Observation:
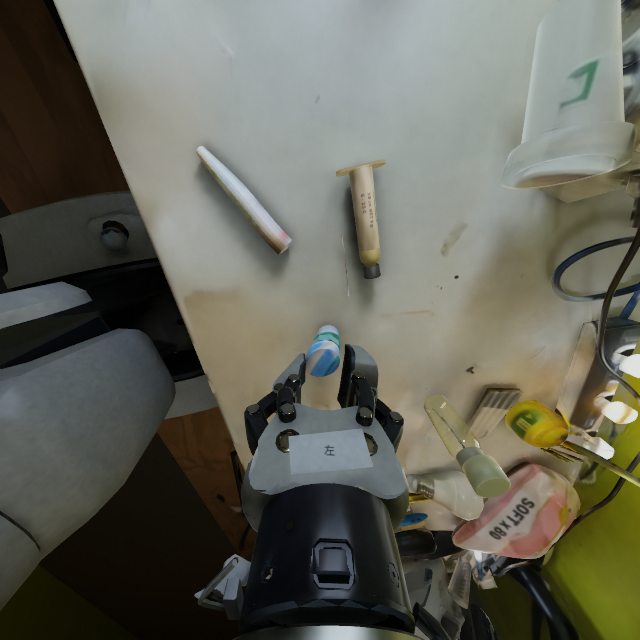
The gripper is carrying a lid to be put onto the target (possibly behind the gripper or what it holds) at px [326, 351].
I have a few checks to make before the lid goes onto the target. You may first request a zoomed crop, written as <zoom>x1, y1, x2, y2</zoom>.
<zoom>270, 300, 370, 400</zoom>
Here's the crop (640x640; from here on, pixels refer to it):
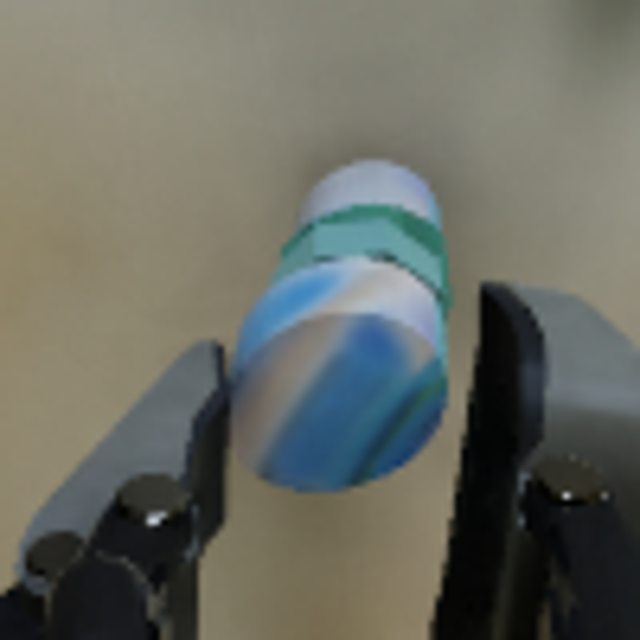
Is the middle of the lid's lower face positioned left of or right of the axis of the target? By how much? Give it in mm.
Left, 3 mm
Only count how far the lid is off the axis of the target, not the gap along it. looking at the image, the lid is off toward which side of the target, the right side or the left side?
the left side
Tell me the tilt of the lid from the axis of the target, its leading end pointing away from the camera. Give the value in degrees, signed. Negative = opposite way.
-5
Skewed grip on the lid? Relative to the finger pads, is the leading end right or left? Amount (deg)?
Left, 1°
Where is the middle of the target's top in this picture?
[359, 330]
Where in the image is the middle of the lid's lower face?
[338, 346]
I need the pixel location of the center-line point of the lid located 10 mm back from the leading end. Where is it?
[339, 388]
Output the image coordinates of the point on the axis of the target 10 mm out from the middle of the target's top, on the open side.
[361, 366]
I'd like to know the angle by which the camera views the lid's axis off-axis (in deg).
36°
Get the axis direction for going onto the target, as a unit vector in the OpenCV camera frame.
[0.00, -0.38, 0.92]
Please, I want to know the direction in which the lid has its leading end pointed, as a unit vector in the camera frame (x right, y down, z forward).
[-0.01, -0.47, 0.88]
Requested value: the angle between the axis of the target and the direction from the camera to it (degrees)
30°
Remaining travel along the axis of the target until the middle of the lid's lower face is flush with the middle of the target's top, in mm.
5 mm
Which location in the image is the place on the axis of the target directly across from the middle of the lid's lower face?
[360, 348]
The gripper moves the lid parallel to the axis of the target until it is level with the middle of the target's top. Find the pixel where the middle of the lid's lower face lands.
[338, 328]
